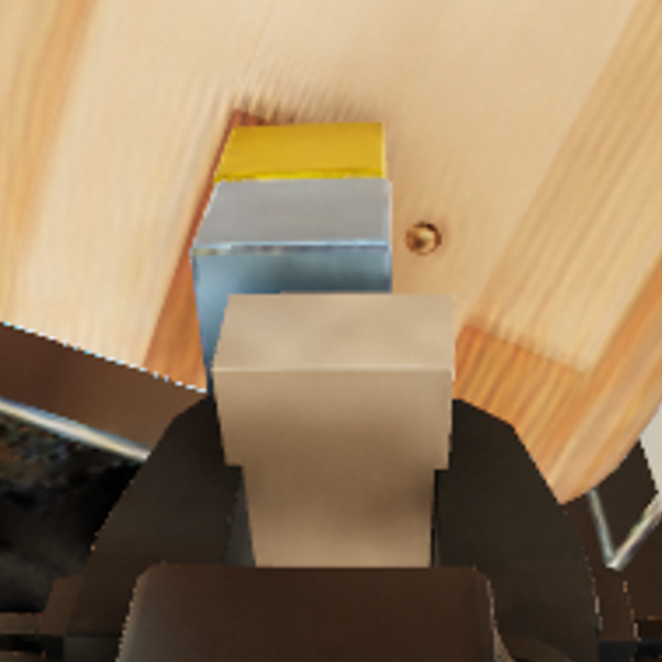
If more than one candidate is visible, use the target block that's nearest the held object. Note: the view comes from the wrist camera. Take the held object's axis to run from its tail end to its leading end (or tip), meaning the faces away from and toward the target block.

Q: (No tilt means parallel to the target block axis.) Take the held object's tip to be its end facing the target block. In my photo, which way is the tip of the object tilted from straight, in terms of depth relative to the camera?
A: Toward the camera

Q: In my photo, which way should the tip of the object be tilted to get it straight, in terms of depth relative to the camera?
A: Away from the camera

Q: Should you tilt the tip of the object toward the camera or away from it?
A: away

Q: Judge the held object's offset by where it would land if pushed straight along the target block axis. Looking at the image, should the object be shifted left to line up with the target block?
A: Yes
